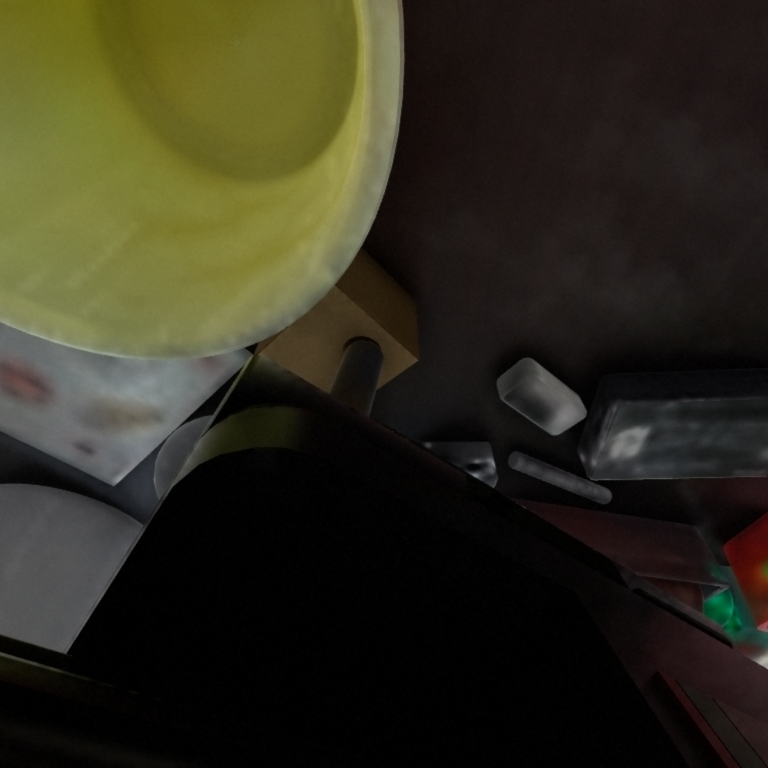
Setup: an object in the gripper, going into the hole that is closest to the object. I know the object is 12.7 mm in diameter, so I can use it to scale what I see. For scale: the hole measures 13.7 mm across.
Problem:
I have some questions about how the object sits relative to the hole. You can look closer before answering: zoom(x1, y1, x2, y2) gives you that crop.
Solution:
zoom(280, 290, 440, 450)
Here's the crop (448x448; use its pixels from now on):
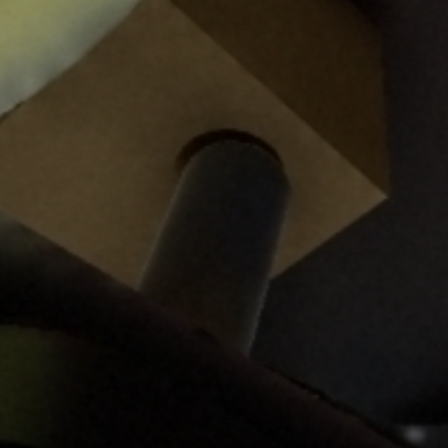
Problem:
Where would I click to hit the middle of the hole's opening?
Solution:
[229, 175]
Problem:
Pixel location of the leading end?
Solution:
[238, 185]
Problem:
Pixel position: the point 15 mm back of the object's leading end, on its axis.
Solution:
[210, 265]
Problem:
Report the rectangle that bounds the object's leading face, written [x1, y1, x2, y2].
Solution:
[184, 138, 292, 229]
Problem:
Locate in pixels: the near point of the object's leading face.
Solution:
[243, 139]
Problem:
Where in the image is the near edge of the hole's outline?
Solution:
[234, 129]
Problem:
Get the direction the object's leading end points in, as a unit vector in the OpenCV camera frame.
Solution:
[0.16, -0.61, 0.77]
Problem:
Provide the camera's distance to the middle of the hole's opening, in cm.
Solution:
14.6 cm
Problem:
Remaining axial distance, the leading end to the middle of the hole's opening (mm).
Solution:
7.6 mm
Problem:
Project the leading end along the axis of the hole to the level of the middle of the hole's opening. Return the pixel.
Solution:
[241, 147]
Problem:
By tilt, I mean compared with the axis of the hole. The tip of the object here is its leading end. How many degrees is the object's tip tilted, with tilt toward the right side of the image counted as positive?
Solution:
7.9°
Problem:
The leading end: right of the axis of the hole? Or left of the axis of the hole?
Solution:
right
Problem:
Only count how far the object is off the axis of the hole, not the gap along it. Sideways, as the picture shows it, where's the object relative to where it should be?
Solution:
Too far right
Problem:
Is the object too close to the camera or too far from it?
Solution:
Too close
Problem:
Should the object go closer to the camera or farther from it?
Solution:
Farther
